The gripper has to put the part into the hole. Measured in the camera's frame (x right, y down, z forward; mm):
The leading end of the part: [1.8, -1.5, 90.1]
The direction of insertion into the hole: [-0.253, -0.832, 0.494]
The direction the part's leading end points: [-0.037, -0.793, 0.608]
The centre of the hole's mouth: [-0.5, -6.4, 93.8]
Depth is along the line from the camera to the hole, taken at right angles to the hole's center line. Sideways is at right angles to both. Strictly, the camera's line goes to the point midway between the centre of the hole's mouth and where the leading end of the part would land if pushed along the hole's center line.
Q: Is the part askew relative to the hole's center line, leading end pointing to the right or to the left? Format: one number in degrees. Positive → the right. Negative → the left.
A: 11
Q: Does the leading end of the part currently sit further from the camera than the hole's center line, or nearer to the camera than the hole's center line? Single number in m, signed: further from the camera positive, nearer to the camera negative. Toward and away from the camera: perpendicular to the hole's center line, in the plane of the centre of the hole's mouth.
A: -0.0004
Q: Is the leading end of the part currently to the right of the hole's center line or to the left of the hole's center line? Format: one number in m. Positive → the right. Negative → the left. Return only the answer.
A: 0.0008
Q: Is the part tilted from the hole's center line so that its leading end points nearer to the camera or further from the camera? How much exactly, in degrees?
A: Further, 9°
